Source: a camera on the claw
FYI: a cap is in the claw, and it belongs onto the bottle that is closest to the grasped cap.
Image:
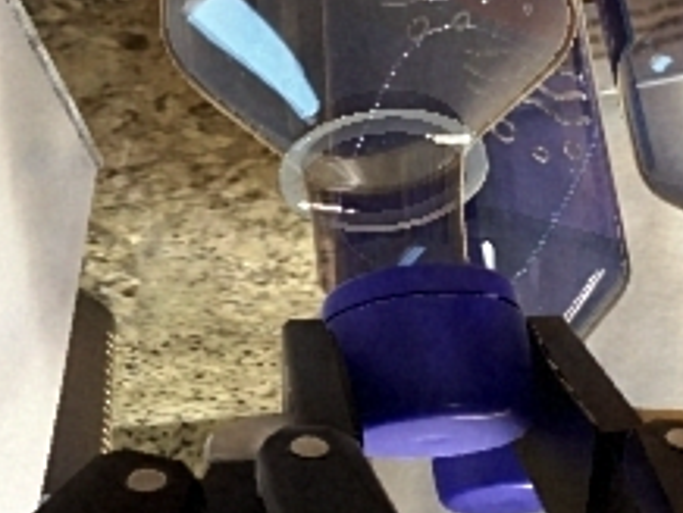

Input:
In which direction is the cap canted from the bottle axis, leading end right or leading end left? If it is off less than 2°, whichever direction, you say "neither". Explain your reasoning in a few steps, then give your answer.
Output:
Leading end at [416, 297]
20 mm back along its center line: [430, 427]
If it were straight, that would be at [430, 421]
The difference has a component of 0.1 px left
At about 7.1 px/mm, that's 0.1 / 7.1 = 0.0 mm
Its back end leans asin(0.0 / 20) = 0° that way
Answer: neither
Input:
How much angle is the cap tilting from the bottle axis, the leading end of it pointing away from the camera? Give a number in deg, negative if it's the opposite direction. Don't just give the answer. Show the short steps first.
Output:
If it were straight, the cap would be seen about 62° from end-on
It's seen about 70° from end-on
Its back end leans 70 - 62 = 8° farther from the camera, so its leading end points closer to the camera
Answer: -8
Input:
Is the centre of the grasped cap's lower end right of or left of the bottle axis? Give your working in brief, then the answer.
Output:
Leading end at [416, 297], bottle at [392, 275]
Gap along the axis ≈ 4.2 mm
Pushed straight on, it lands at [414, 272]
Its miss has a component of 22.1 px right
Scale that way ≈ 6.63 px/mm
Offset = 22.1 / 6.63 = 3.3 mm
Answer: Right
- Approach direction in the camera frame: [-0.01, -0.87, 0.48]
